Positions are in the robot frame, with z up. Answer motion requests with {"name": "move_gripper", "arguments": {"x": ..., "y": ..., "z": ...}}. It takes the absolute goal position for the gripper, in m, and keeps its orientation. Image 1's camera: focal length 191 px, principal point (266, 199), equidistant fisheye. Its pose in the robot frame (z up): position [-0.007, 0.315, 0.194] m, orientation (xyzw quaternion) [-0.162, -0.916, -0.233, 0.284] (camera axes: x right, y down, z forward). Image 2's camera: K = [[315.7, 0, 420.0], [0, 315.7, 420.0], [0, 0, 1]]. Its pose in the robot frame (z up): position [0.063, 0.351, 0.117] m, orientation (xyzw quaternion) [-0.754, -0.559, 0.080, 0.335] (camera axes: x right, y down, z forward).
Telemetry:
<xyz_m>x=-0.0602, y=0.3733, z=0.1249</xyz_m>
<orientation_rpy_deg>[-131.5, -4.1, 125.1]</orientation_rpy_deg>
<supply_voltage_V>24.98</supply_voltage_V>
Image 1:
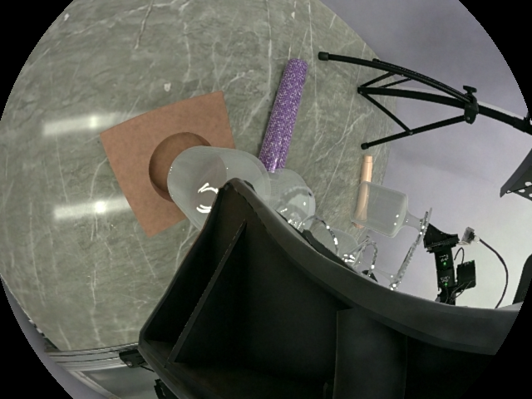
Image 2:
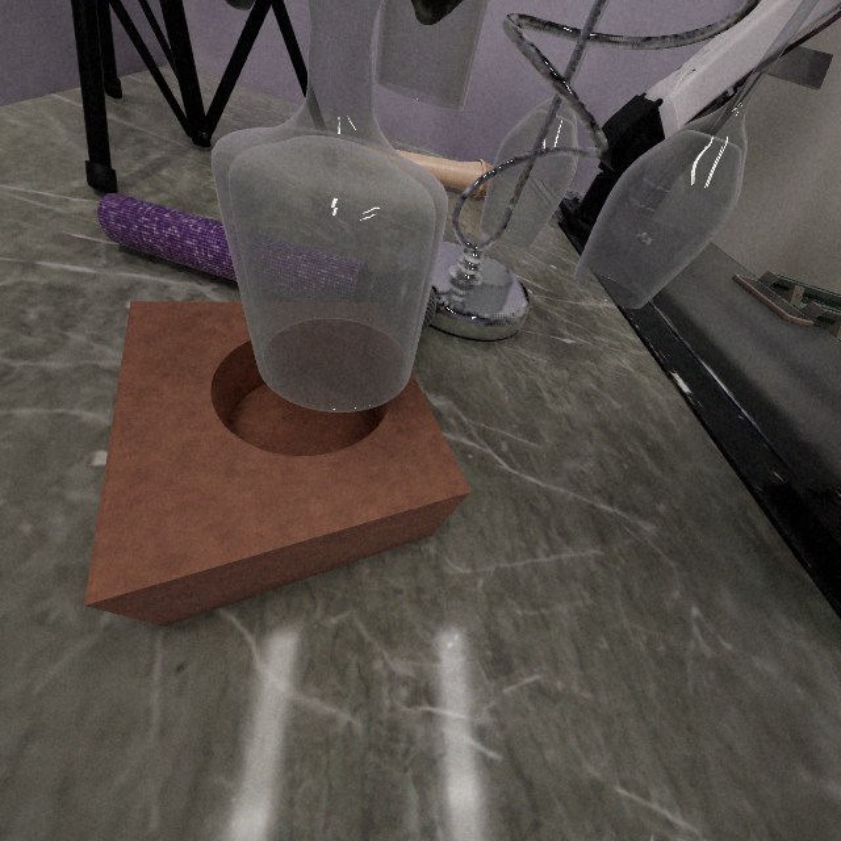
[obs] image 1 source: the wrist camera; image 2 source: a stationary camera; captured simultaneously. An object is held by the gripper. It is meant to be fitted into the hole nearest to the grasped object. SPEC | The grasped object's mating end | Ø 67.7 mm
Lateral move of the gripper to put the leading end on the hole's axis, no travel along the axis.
{"name": "move_gripper", "arguments": {"x": -0.0497, "y": 0.3578, "z": 0.1249}}
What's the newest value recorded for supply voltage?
24.98 V
